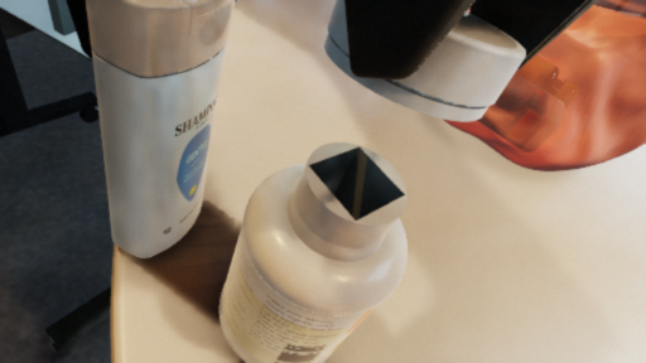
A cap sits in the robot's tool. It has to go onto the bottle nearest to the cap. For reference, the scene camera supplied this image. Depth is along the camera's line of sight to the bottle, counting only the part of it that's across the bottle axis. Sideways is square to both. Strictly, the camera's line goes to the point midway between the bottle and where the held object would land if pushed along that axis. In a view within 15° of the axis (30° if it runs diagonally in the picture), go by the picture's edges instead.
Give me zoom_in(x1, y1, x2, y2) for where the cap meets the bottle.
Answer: zoom_in(140, 0, 500, 360)
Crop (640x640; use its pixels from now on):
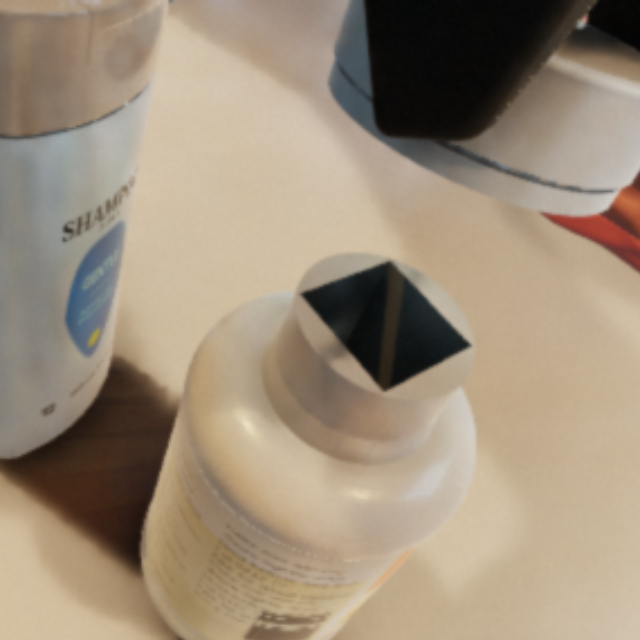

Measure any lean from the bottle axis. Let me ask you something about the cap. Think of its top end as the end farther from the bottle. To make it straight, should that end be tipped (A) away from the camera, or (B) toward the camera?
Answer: B

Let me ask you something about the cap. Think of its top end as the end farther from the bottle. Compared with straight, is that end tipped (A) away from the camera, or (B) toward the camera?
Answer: A
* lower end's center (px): [471, 131]
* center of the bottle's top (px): [387, 320]
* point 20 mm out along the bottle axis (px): [440, 228]
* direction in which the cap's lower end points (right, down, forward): [-0.33, 0.76, 0.57]
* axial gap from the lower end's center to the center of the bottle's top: 35 mm
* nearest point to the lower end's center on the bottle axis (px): [491, 141]
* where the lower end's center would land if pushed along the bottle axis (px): [372, 312]
